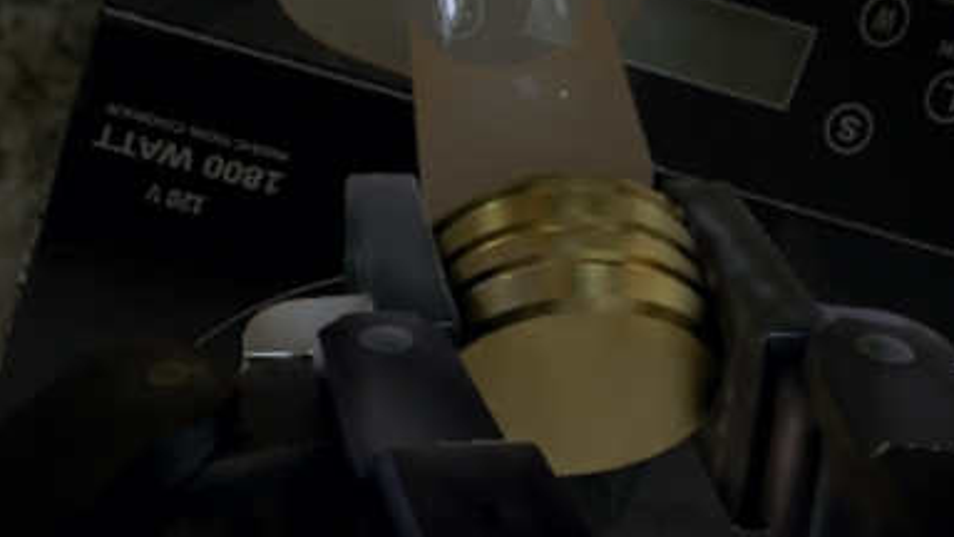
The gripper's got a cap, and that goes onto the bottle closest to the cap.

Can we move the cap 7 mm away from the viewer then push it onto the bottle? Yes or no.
No. That move goes the wrong way. Tilt the cap's back end 12 degrees toward the viewer, pivoting on its leading end. Move the cap 7 mm toward the viewer. Then guide it straight on.
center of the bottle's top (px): (535, 185)
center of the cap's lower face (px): (550, 267)
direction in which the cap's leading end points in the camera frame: [0.00, -0.71, 0.70]
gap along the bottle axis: 5 mm
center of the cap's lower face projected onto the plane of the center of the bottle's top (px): (545, 236)
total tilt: 12 degrees
